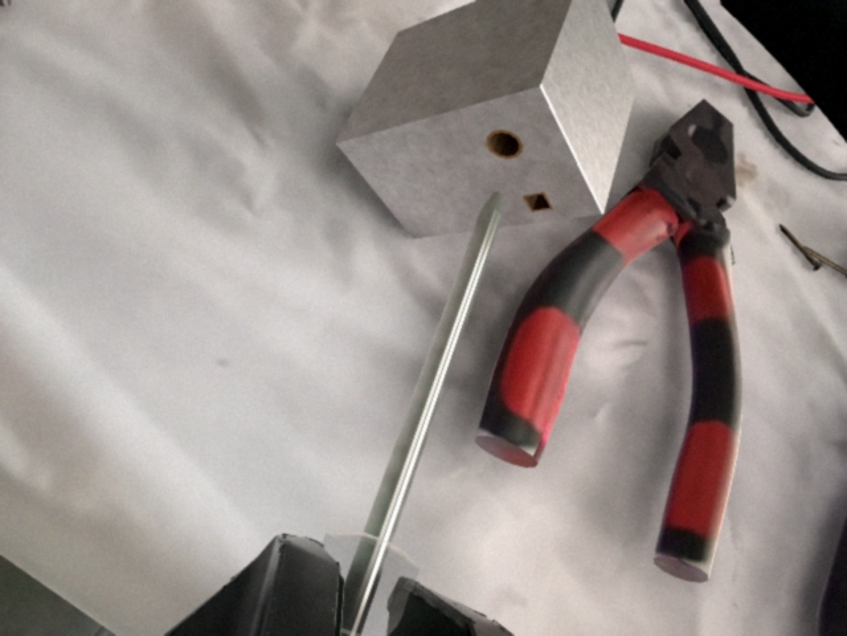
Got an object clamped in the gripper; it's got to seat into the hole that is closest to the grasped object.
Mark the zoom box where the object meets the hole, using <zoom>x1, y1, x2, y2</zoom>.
<zoom>390, 50, 630, 290</zoom>
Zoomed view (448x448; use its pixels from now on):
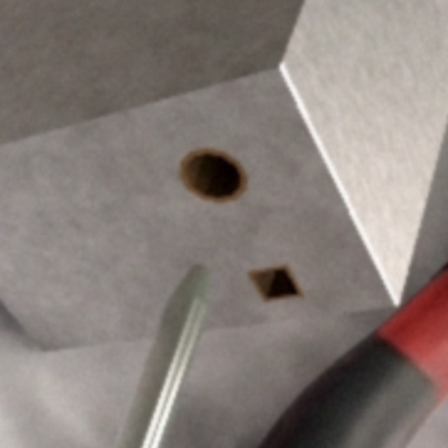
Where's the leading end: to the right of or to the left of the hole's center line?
right
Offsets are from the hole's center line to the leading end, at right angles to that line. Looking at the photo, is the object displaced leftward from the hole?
No
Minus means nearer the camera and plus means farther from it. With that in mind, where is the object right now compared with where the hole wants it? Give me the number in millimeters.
-2.8 mm
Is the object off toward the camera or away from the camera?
toward the camera
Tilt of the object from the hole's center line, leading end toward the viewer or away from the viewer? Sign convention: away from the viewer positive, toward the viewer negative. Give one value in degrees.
0
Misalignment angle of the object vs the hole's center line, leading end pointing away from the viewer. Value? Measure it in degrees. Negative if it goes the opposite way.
0
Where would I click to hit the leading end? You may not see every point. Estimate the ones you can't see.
[200, 271]
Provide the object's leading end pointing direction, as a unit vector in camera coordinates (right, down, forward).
[0.31, -0.83, 0.46]
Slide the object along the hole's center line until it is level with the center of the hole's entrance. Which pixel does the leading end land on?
[239, 167]
